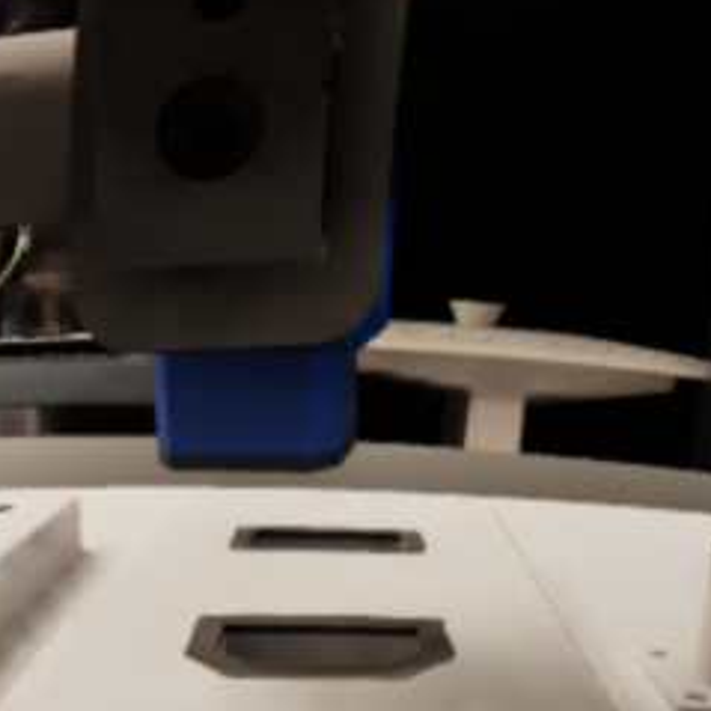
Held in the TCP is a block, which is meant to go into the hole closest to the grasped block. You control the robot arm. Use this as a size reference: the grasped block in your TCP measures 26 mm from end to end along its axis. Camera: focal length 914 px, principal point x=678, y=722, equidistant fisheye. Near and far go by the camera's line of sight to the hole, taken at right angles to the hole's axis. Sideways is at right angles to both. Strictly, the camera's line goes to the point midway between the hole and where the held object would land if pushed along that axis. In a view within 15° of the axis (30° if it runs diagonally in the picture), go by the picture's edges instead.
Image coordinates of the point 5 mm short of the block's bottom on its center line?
x=252, y=399
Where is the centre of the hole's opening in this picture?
x=317, y=643
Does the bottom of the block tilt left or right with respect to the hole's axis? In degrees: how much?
right, 4.5°
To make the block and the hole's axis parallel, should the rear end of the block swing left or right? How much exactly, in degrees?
right, 4.5°
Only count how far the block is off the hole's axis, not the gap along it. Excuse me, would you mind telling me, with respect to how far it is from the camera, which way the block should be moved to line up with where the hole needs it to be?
Nearer the camera
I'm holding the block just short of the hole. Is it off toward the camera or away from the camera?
It's off away from the camera.
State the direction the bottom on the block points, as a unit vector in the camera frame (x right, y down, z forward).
[-0.14, 0.83, 0.54]
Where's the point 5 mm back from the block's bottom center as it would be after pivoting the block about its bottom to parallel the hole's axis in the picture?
x=257, y=398
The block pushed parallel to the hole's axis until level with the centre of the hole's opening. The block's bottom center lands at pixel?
x=251, y=631
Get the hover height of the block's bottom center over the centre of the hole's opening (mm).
16 mm
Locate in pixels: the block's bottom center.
x=253, y=456
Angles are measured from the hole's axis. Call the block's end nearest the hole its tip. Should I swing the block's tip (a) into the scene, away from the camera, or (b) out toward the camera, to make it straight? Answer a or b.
b
